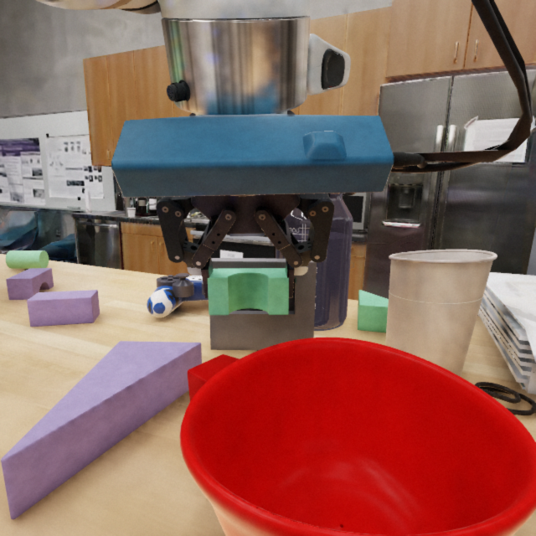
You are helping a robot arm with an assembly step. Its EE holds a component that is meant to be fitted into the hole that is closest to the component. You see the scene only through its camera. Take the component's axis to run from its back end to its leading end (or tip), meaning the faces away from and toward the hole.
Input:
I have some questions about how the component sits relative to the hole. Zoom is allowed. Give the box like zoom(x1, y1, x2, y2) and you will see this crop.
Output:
zoom(130, 190, 320, 380)
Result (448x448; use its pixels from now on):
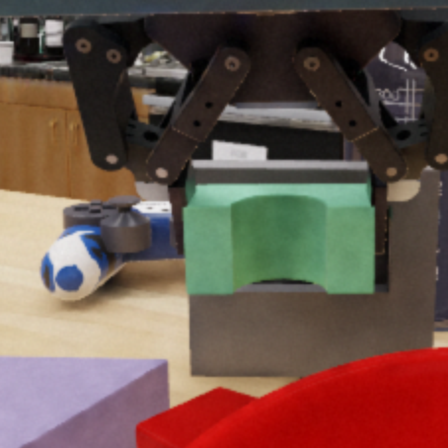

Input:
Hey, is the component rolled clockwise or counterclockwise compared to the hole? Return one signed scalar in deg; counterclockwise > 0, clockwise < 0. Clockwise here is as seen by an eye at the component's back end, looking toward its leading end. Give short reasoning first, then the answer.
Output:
Across its leading end, its midline runs from (198,225) to (369,224)
Matched to the hole, that would run from (198,224) to (369,225)
So it's rolled about 1° counterclockwise
So: 1

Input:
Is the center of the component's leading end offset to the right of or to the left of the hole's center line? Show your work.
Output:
Leading end at (283,225), hole at (305,249)
Gap along the axis ≈ 20.3 mm
Pushed straight in, it lands at (285,213)
Its miss has a component of 24.0 px left
Scale that way ≈ 2.2 px/mm
Offset = 24.0 / 2.2 = 10.9 mm
So: Left

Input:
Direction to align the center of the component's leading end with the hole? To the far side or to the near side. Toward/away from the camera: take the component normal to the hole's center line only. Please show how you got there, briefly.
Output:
Leading end at (283,225), hole at (305,249)
Gap along the axis ≈ 20.3 mm
Pushed straight in, it lands at (285,213)
Its miss has a component of 33.0 px to the near side
Scale that way ≈ 2.12 px/mm
Offset = 33.0 / 2.12 = 15.6 mm
So: Far side

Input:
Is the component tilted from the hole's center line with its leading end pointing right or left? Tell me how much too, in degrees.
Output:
0°
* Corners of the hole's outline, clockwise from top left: (218,204), (392,206), (389,292), (220,291)
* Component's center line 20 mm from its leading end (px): (281,238)
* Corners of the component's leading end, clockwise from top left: (196,184), (369,183), (368,265), (199,266)
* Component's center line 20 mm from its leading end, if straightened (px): (281,238)
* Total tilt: 1°
